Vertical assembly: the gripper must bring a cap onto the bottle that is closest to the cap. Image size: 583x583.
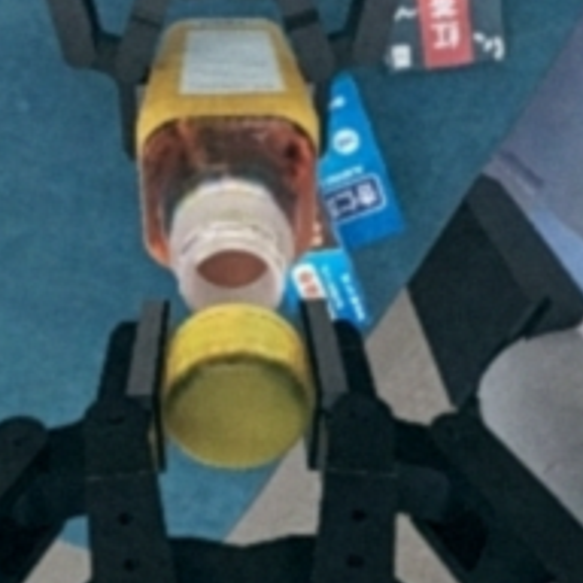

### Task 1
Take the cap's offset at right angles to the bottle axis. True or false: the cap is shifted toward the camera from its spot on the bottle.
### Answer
False
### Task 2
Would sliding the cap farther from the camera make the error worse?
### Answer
Yes
